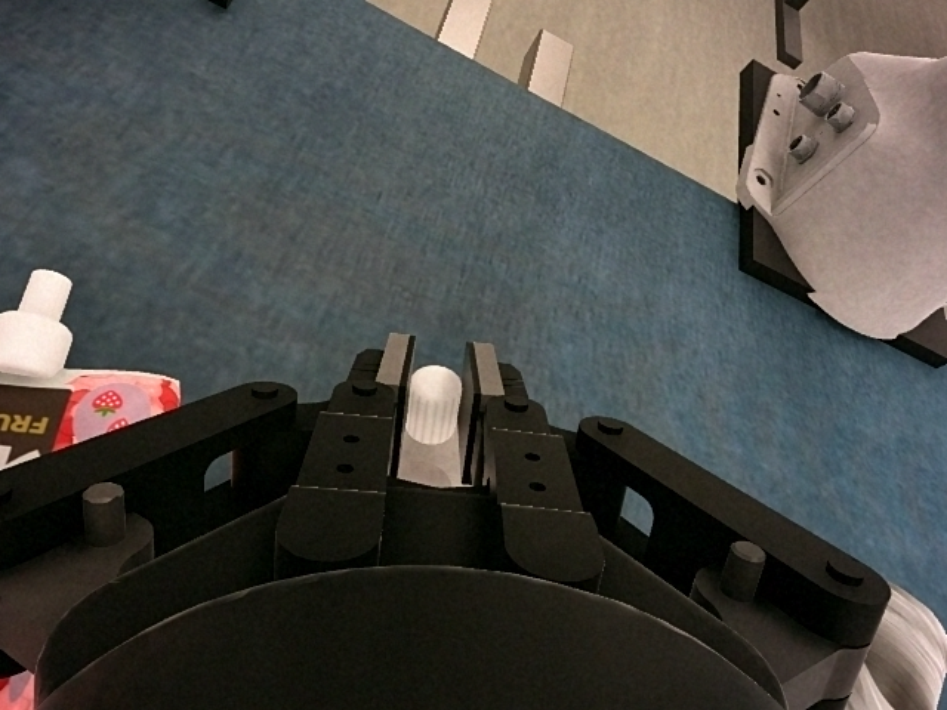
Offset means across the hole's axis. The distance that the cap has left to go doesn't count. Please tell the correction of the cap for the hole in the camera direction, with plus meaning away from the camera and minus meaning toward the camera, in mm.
-4 mm
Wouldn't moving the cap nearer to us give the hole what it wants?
Yes
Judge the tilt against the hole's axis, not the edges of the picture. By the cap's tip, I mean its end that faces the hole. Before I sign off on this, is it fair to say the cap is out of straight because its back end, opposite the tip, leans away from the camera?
No
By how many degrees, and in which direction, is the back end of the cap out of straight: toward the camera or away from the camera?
6°, toward the camera
